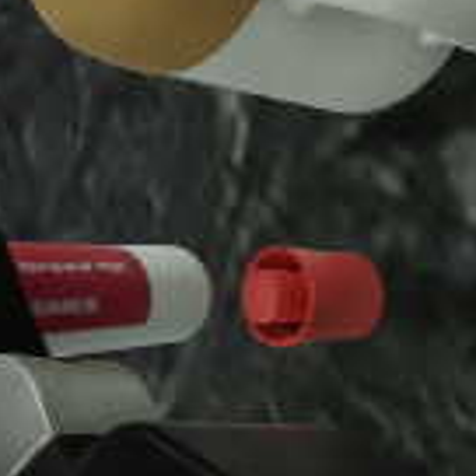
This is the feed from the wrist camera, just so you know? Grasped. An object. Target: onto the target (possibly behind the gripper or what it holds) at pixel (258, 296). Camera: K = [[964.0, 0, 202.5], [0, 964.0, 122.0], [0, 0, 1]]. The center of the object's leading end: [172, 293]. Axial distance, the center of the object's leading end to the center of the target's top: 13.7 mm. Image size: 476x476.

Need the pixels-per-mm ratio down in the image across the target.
5.5
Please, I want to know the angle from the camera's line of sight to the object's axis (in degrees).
34°
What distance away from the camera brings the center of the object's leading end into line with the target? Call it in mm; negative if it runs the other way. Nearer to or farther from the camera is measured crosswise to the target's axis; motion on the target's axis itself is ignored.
-8.4
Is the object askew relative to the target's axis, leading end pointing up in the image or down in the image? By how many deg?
Up, 1°
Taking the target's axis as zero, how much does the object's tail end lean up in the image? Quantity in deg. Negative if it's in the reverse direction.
-1
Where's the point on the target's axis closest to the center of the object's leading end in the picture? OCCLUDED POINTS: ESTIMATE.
[204, 297]
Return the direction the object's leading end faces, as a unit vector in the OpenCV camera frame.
[0.53, 0.12, 0.84]
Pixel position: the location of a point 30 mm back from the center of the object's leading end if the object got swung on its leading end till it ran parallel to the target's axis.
[32, 295]
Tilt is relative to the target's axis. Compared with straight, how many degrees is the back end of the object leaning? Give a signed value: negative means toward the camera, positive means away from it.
-15°
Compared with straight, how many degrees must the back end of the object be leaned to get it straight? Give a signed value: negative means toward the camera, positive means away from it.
+15°
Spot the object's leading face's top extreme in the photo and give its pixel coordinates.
[171, 246]
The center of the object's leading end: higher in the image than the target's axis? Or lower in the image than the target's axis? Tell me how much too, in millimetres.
Higher, 0.8 mm
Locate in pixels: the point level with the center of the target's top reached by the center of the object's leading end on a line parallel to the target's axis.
[226, 293]
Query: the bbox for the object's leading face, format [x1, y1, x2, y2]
[135, 246, 212, 341]
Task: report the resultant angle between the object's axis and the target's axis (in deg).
15°
